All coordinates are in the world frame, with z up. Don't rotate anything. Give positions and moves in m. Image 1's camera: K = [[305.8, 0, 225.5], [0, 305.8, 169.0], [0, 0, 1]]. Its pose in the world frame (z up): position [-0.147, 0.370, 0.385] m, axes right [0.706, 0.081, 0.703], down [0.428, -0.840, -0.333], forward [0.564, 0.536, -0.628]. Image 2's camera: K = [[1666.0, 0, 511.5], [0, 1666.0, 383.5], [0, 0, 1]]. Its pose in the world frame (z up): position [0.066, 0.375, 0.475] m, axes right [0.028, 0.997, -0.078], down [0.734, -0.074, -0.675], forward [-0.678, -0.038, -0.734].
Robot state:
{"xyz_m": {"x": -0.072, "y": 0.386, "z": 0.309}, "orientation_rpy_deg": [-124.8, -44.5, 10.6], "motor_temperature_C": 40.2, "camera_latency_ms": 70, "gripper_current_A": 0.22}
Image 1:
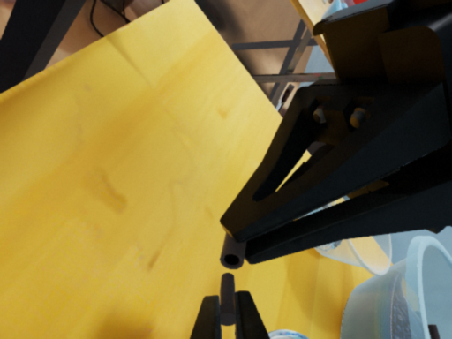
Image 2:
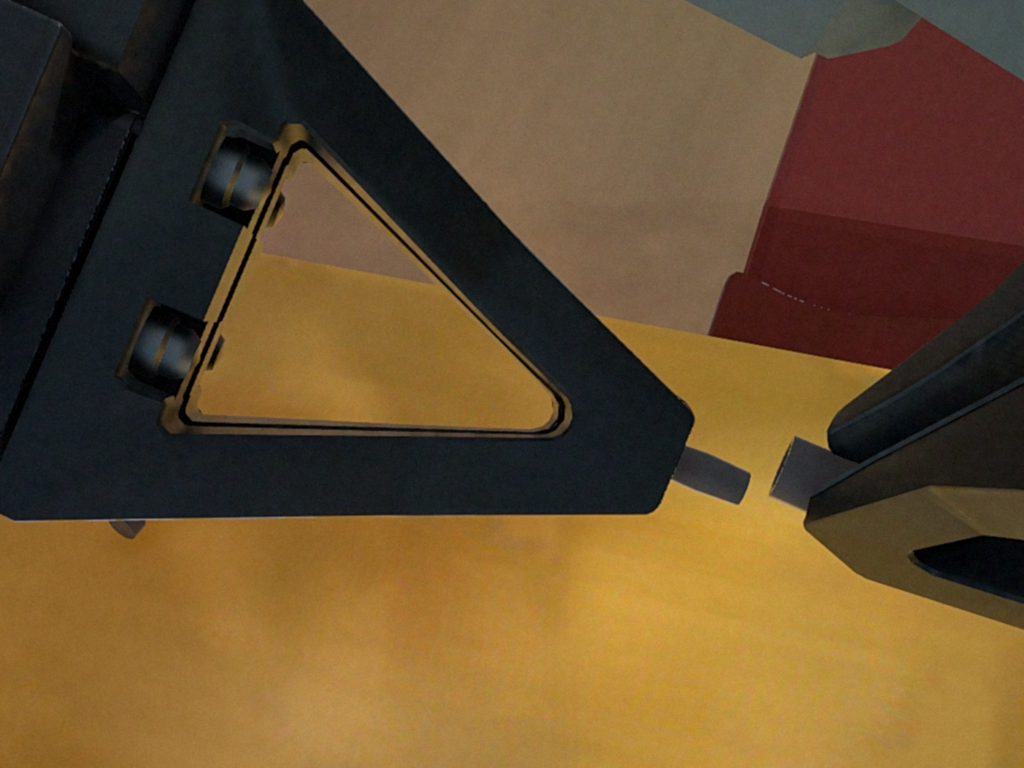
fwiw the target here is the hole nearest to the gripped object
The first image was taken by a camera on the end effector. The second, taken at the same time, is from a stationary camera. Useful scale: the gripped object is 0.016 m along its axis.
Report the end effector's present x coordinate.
-0.072
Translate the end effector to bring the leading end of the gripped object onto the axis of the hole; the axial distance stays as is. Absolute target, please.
{"x": -0.074, "y": 0.388, "z": 0.312}
